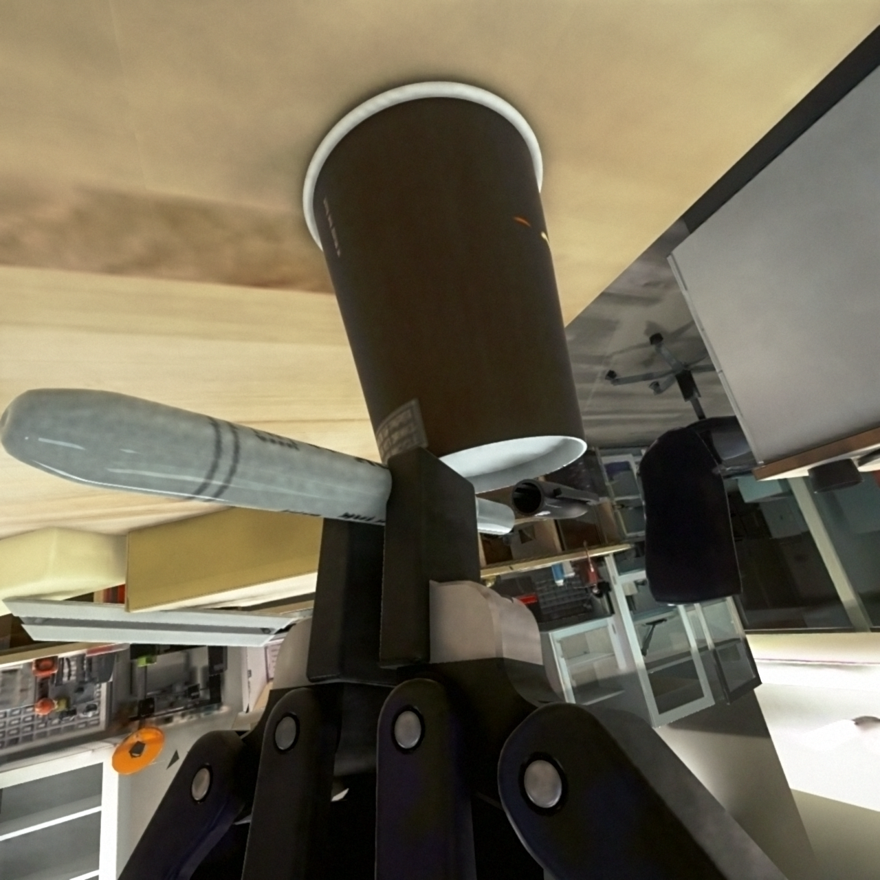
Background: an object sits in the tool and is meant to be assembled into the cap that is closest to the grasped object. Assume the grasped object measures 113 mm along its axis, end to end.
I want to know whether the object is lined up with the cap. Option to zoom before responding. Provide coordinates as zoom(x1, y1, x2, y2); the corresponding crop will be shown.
zoom(450, 430, 580, 560)
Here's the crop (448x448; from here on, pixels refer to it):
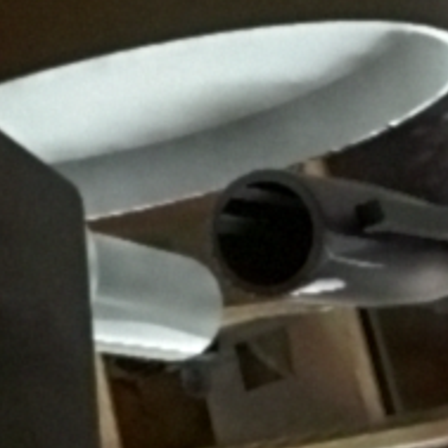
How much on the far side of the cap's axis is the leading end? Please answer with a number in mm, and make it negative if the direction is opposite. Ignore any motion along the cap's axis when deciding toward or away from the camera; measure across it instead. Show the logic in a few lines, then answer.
Leading end at [174, 307], cap at [264, 233]
Gap along the axis ≈ 20.7 mm
Pushed straight in, it lands at [285, 312]
Its miss has a component of 25.6 px closer to the camera
Scale that way ≈ 9.44 px/mm
Offset = 25.6 / 9.44 = 2.7 mm
Answer: -2.7
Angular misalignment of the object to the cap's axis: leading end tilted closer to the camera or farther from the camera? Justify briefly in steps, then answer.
If it were straight, the object would be seen about 31° from end-on
It's seen about 25° from end-on
Its rear end leans 31 - 25 = 6° closer to the camera, so its leading end points farther from the camera
Answer: farther
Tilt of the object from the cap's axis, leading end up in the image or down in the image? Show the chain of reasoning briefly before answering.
Leading end at [174, 307]
10 mm back along its center line: [122, 297]
If it were straight, that would be at [110, 304]
The difference has a component of 8.3 px up in the image
At about 12.5 px/mm, that's 8.3 / 12.5 = 0.7 mm
Its rear end leans asin(0.7 / 10) = 4° that way, so its leading end points down in the image
Answer: down
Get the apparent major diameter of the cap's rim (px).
107 px
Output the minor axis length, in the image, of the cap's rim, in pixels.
95 px
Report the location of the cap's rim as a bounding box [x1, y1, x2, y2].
[217, 180, 313, 286]
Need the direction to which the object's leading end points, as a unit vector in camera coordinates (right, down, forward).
[0.52, 0.22, 0.82]
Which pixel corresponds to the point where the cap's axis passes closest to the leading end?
[153, 218]
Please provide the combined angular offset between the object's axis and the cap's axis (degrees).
7°
